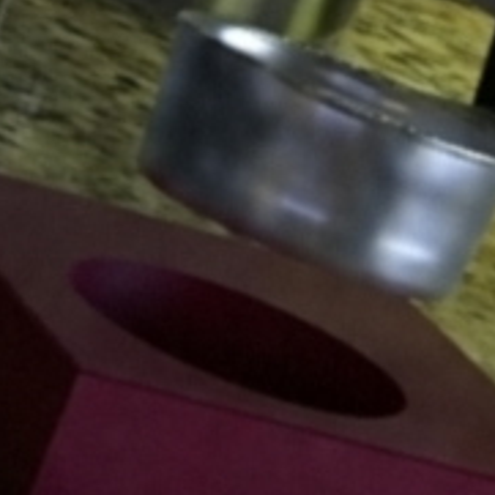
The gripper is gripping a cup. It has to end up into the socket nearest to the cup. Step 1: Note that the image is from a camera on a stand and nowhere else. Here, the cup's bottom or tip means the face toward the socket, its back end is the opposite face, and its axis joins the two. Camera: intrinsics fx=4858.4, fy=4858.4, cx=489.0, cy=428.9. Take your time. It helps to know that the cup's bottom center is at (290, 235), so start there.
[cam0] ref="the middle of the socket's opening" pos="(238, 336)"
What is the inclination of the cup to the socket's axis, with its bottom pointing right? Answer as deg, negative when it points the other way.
-1
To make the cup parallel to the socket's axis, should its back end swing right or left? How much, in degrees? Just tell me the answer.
left, 1 deg
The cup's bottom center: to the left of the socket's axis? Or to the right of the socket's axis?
right
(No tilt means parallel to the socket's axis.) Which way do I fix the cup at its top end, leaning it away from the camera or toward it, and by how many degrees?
Toward the camera, 5°
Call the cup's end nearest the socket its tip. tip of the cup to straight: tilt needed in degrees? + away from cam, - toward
+5°
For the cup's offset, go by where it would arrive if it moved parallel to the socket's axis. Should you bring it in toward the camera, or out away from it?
In toward the camera
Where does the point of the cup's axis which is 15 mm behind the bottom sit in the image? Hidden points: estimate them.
(328, 148)
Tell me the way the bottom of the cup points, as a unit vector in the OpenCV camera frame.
[-0.40, 0.91, 0.15]
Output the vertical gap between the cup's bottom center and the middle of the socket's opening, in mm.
17.5 mm
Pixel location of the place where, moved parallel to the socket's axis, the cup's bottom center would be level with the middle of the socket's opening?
(249, 335)
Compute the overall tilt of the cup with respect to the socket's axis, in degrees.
5 deg
